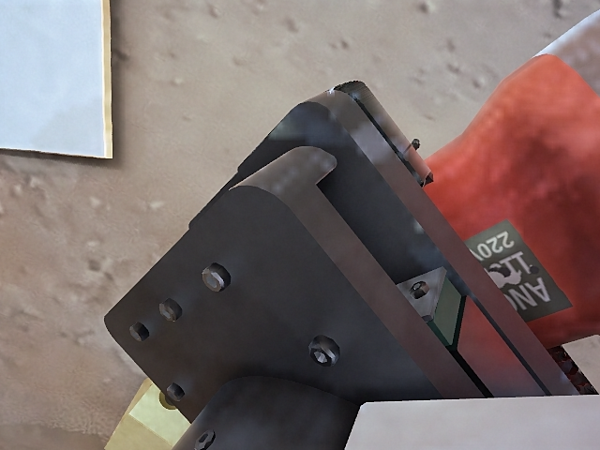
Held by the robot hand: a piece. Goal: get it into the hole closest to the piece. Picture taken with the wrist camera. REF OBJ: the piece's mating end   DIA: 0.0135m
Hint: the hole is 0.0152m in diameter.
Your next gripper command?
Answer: Swing the piece's tail end 13 degrees left and 12 degrees away from the camera, pivoting on its leading end. Then push it straight in.

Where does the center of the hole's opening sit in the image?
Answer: [171, 397]

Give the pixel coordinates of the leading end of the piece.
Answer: [173, 395]

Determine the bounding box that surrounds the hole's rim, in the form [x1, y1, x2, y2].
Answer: [158, 385, 183, 410]

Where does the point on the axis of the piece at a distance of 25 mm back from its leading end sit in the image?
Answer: [194, 385]

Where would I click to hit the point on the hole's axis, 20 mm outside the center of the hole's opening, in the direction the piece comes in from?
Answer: [185, 378]

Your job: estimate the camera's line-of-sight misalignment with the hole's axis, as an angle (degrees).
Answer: 37 degrees

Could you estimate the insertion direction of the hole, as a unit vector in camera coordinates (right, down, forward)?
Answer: [-0.56, 0.74, 0.38]

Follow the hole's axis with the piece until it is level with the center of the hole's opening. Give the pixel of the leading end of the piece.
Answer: [172, 397]

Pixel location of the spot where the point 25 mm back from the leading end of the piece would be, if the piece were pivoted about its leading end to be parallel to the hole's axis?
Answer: [191, 371]

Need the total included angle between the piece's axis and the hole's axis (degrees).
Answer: 18 degrees
